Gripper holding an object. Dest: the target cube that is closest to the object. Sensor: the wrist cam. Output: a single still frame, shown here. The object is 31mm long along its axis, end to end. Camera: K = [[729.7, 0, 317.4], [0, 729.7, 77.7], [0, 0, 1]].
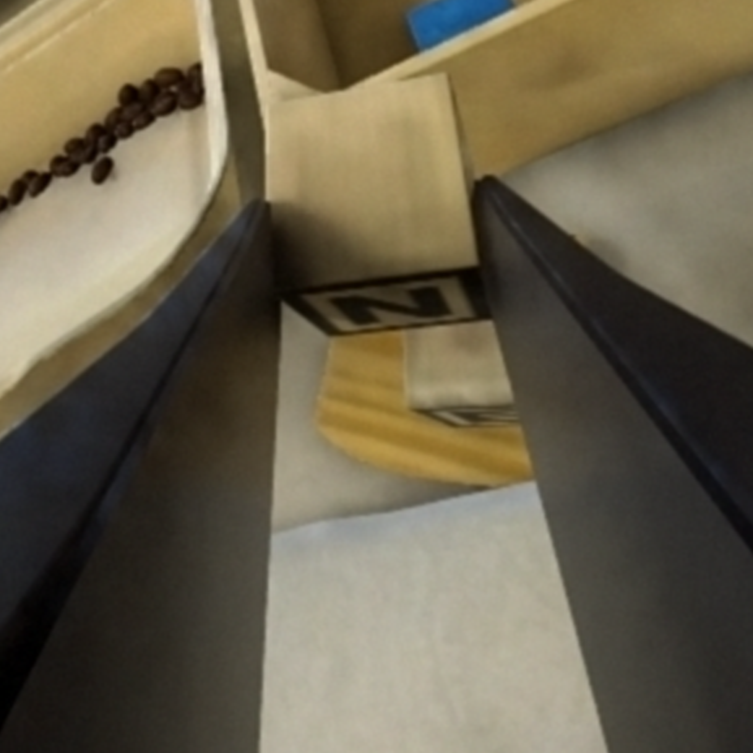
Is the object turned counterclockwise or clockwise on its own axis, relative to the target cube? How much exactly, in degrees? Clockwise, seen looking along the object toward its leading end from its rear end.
Counterclockwise, 3.4 deg
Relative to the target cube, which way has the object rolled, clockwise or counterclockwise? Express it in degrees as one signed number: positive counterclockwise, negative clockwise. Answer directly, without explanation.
3.4
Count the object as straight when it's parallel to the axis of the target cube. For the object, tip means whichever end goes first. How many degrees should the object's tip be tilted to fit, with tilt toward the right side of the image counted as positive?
10.9°
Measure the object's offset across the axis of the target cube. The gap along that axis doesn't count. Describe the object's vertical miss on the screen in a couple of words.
Too far up
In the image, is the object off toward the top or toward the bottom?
Top
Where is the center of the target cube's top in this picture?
(468, 329)
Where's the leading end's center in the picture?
(402, 243)
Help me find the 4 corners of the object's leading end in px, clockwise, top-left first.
(319, 179), (471, 155), (499, 320), (326, 339)
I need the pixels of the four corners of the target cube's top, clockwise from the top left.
(398, 268), (530, 251), (551, 403), (404, 410)
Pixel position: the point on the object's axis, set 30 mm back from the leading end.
(365, 177)
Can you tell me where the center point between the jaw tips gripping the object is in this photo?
(364, 206)
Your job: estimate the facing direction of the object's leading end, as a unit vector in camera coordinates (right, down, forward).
[0.27, 0.50, 0.82]
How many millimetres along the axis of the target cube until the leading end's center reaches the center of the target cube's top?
33 mm
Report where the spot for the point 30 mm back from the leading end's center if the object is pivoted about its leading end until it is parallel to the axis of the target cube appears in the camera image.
(327, 181)
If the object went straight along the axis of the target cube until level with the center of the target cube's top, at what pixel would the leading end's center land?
(458, 291)
